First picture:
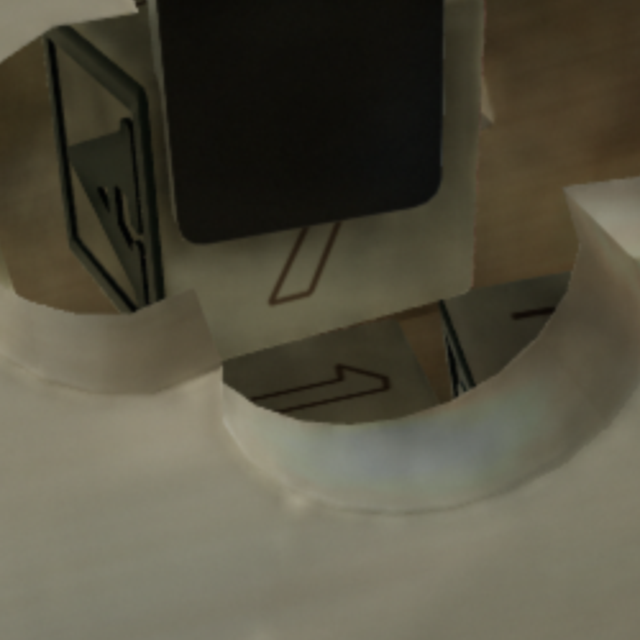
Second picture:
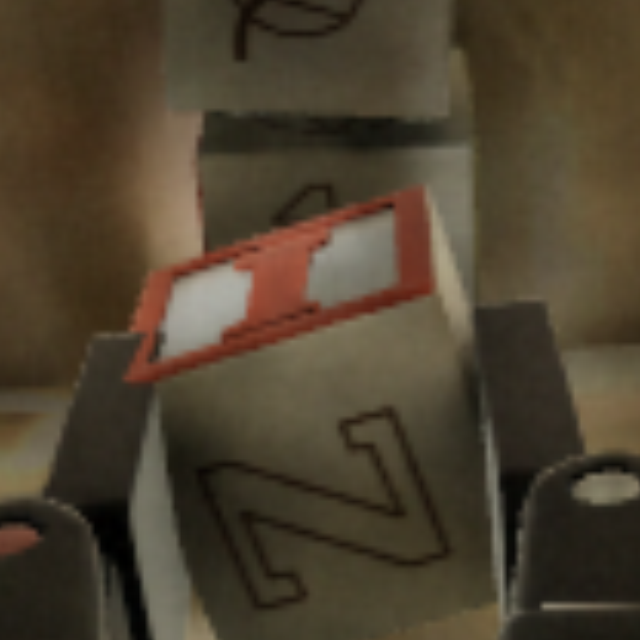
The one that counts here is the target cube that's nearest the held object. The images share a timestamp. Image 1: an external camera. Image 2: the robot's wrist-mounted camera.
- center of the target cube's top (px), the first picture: x=288, y=412
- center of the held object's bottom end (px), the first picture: x=253, y=271
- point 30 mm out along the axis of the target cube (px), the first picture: x=235, y=176
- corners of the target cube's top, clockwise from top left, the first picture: x=139, y=370, x=397, y=312, x=476, y=465, x=166, y=524
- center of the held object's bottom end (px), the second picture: x=334, y=362
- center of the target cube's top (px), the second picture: x=342, y=274
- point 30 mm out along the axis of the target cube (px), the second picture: x=332, y=420
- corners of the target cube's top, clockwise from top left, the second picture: x=190, y=155, x=478, y=143, x=484, y=386, x=216, y=395
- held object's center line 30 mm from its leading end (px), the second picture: x=330, y=497
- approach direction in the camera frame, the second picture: [0.03, -0.50, 0.86]
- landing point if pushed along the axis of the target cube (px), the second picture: x=340, y=276
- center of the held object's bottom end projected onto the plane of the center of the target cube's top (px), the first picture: x=285, y=412
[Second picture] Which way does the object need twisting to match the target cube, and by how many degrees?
Clockwise, 16°
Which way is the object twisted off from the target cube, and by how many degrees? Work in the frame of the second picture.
Counterclockwise, 16°
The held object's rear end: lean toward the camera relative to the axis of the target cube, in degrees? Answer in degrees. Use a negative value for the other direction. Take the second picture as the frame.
8
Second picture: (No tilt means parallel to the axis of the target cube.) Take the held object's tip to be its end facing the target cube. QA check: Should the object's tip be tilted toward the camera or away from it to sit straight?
The tip should be tilted 8° toward the camera.
